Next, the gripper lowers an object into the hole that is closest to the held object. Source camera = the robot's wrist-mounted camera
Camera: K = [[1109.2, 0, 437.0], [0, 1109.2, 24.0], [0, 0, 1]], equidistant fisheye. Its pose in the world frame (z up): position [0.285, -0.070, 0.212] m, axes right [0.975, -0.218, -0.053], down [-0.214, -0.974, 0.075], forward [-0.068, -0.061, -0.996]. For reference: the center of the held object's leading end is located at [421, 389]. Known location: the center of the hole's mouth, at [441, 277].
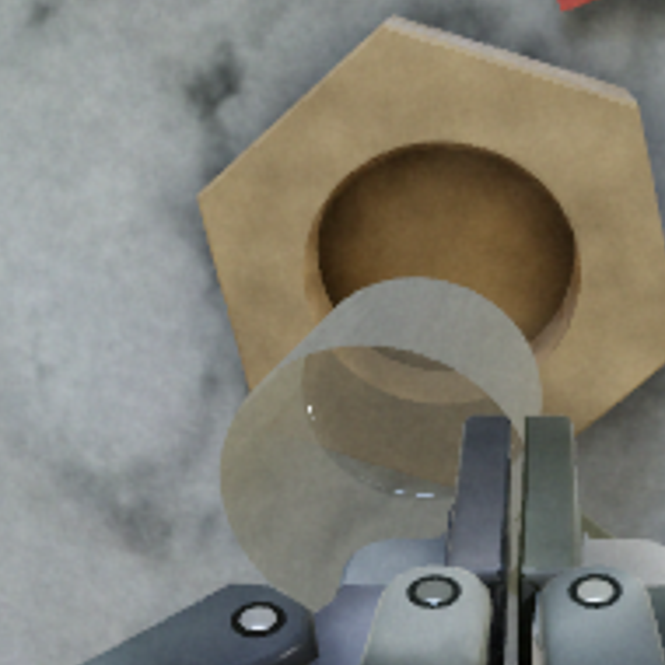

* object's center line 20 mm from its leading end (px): [404, 427]
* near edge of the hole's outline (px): [463, 142]
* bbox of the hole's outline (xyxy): [303, 142, 579, 403]
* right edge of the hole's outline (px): [578, 299]
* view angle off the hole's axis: 18°
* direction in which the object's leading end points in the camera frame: [0.13, 0.00, 0.99]
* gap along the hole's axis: 3 mm
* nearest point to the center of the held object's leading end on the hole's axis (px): [440, 282]
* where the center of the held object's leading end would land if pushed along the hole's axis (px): [422, 383]

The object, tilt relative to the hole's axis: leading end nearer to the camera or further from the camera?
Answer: further

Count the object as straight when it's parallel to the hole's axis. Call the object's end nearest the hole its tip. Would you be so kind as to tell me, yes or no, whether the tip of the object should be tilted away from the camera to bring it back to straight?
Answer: No

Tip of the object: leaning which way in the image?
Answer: Right

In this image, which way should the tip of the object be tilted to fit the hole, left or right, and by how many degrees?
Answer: Left, 5 degrees

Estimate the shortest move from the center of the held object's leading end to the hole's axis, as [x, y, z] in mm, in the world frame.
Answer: [8.0, 19.6, 0.0]

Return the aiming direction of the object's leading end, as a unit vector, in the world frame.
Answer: [0.06, -0.08, -0.99]

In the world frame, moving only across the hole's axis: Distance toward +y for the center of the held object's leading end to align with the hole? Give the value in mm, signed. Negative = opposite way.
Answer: 20

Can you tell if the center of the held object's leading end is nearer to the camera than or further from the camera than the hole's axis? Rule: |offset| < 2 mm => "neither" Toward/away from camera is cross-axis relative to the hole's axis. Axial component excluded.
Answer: further

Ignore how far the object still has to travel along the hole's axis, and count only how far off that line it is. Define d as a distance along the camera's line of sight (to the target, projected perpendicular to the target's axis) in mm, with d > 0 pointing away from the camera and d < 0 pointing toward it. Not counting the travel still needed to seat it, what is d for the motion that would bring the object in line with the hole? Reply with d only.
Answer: -21
